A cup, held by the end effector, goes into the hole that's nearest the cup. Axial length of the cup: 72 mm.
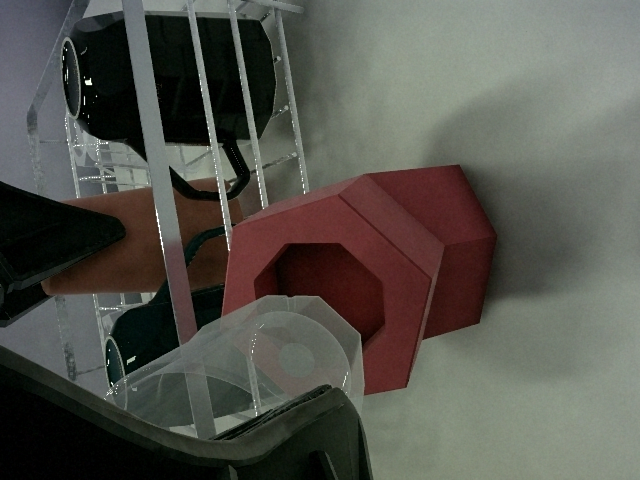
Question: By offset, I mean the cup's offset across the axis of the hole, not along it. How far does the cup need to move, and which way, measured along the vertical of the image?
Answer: 5.2 mm toward the top

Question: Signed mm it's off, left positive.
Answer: -2.9 mm

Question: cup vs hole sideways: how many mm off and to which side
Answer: 2.9 mm, right
